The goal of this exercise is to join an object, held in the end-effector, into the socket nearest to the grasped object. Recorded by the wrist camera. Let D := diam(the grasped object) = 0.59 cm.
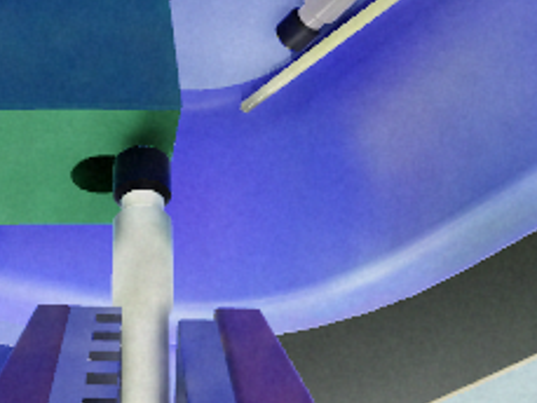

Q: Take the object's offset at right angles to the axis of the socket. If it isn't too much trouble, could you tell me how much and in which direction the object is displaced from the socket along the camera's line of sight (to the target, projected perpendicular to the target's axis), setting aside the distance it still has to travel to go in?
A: 4 mm toward the camera
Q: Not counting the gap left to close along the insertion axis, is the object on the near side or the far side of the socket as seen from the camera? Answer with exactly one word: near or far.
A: near
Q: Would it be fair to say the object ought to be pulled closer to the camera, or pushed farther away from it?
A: pushed
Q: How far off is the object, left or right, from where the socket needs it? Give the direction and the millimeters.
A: 4 mm right
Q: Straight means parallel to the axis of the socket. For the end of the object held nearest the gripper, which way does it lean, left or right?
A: left
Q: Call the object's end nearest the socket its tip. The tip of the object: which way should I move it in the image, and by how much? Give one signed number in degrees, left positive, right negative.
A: 3.1°
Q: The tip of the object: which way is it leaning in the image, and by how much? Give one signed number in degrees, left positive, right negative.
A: -3.1°
